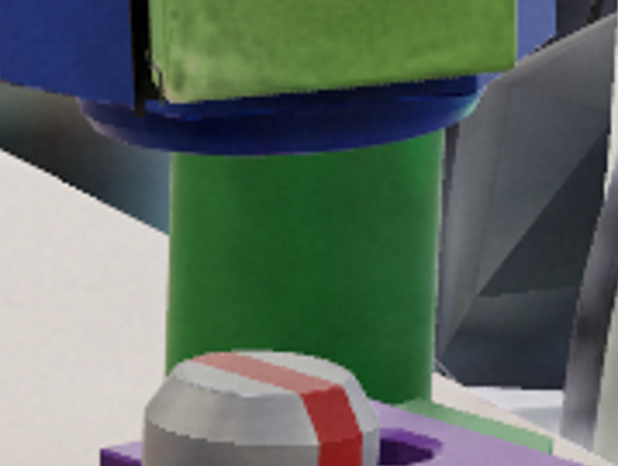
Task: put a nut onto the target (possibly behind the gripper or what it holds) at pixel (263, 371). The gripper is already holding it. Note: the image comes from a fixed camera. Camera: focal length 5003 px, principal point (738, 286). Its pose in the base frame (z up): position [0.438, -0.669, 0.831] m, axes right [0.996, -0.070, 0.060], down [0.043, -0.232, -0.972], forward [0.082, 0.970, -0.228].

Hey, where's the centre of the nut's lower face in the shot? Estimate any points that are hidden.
(283, 114)
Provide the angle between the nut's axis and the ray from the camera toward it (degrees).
77.7°
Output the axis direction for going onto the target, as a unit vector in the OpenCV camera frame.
[-0.06, 0.97, 0.23]
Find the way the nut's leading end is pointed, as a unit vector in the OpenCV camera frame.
[0.03, 0.97, 0.25]
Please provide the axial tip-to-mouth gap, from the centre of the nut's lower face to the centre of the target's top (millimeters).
16 mm
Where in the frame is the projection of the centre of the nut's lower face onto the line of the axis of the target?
(272, 141)
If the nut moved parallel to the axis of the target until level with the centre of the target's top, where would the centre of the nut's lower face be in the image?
(274, 339)
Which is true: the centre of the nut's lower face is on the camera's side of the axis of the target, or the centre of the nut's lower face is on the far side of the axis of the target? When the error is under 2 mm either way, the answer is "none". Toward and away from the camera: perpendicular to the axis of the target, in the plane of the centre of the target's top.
far side
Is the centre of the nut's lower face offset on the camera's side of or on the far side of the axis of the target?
far side
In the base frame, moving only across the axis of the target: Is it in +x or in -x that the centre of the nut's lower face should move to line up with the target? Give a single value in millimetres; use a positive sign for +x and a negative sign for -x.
-1
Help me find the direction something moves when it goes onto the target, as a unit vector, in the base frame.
[0.00, 0.00, -1.00]
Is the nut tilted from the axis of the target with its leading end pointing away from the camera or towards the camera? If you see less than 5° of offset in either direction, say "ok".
ok
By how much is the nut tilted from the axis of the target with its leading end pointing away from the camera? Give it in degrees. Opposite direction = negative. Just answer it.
0.9
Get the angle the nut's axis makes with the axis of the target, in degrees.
5.1°
